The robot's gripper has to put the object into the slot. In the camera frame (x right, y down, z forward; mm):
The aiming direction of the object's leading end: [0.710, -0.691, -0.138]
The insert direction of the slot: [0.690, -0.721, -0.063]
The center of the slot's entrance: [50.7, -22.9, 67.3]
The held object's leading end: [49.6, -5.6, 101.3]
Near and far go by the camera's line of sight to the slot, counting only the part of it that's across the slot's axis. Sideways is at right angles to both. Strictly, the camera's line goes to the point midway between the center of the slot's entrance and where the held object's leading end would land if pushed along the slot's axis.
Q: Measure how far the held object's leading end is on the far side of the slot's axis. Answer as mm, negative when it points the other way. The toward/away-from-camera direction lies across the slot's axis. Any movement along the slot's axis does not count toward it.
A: 35
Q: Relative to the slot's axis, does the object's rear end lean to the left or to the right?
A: Left
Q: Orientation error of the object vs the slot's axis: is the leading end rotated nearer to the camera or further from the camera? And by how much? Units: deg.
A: Nearer, 3.5°
